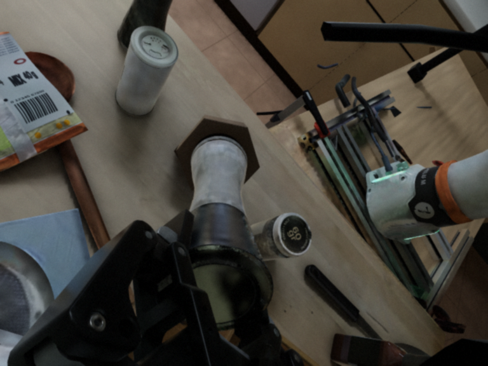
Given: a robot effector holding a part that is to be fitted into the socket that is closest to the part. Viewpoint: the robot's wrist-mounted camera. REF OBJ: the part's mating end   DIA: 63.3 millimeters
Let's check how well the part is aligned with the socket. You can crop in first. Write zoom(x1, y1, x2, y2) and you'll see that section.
zoom(120, 90, 370, 340)
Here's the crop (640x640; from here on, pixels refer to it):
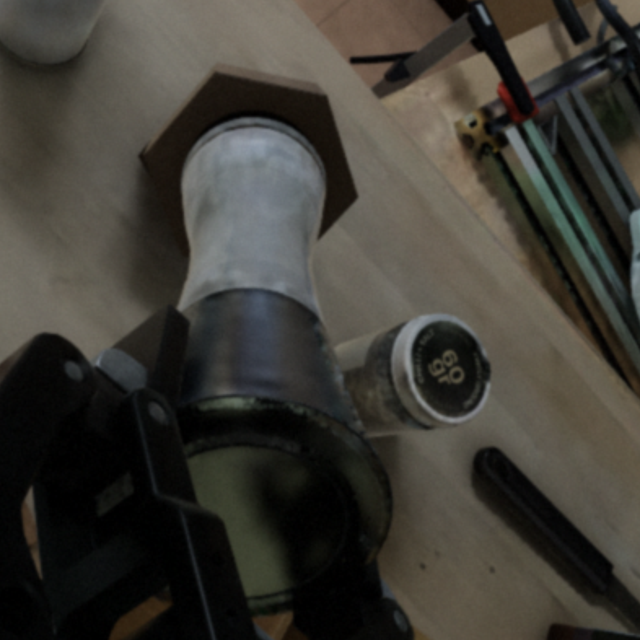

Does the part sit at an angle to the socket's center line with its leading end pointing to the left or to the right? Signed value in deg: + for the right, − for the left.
+3

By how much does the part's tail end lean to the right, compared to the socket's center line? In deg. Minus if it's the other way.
-3

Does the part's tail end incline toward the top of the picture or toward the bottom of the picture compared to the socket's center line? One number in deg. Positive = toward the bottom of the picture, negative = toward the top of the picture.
+8

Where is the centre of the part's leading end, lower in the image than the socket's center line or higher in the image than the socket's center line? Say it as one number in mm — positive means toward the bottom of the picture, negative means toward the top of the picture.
-2.7

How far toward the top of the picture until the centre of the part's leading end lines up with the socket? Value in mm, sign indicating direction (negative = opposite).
-2.7
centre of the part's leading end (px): (254, 186)
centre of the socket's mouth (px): (253, 177)
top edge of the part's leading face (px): (252, 117)
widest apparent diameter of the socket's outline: 136 px
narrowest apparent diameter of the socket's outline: 131 px
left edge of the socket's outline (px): (184, 179)

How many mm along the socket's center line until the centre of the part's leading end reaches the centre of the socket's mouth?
Unclear from nearly end-on: about 1 to 38 mm. A side view would settle it.
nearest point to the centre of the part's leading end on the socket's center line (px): (254, 192)
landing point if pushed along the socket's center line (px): (252, 172)
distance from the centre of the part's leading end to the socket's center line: 2.7 mm
